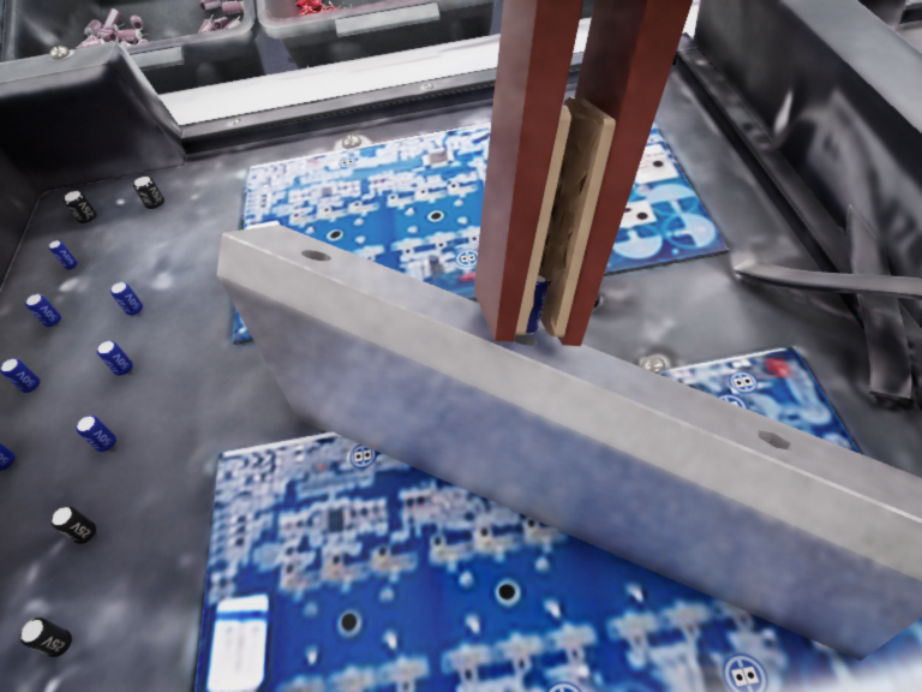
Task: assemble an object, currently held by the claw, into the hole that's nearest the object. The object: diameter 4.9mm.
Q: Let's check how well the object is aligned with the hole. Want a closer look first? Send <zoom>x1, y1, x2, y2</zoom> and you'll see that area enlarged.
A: <zoom>450, 270, 580, 400</zoom>
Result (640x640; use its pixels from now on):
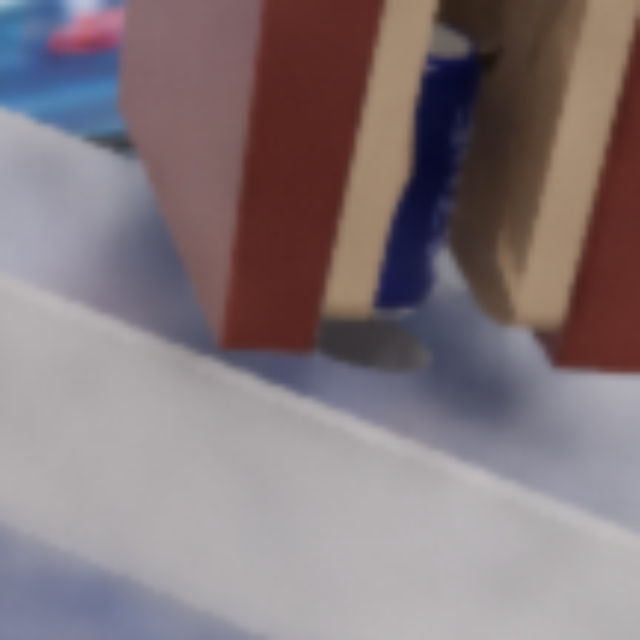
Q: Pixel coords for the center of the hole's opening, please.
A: [351, 334]
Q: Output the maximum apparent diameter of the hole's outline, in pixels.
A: 165
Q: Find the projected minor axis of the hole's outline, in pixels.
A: 55
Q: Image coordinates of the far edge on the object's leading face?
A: [377, 267]
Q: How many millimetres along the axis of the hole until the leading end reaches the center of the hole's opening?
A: 1.9 mm
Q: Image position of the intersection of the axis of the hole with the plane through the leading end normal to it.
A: [364, 292]
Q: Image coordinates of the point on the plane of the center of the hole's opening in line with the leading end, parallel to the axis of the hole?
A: [356, 335]
